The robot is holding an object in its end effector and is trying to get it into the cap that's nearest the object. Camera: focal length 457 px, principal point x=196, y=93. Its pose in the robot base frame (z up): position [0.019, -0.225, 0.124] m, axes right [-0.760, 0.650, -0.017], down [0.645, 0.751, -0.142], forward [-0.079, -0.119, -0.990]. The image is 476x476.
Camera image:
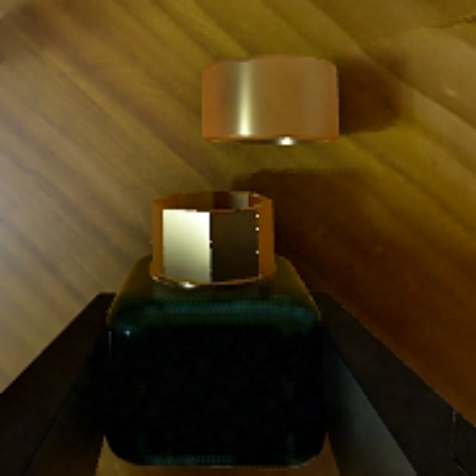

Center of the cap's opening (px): x=268, y=141
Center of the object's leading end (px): x=211, y=198
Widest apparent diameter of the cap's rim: 121 px
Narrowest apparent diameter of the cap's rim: 6 px
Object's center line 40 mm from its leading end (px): x=213, y=396
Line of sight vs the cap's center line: 87.4°
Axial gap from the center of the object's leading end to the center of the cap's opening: 12.4 mm
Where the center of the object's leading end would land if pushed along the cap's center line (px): x=211, y=139
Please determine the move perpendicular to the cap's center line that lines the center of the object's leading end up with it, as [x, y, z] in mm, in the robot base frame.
[-9.7, 8.6, -4.7]
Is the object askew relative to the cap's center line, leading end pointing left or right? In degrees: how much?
Left, 0.8°
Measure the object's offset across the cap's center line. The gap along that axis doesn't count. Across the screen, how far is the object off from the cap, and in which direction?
12.5 mm to the left
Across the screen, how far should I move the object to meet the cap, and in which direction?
12.5 mm to the right
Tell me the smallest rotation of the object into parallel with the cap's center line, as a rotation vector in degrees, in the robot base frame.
[3, -3, -1]
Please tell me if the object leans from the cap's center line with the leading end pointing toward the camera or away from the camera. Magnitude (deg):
Toward, 4.1°
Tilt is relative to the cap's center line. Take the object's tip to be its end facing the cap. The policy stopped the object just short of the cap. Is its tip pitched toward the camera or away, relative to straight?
Its tip is pitched toward the camera.
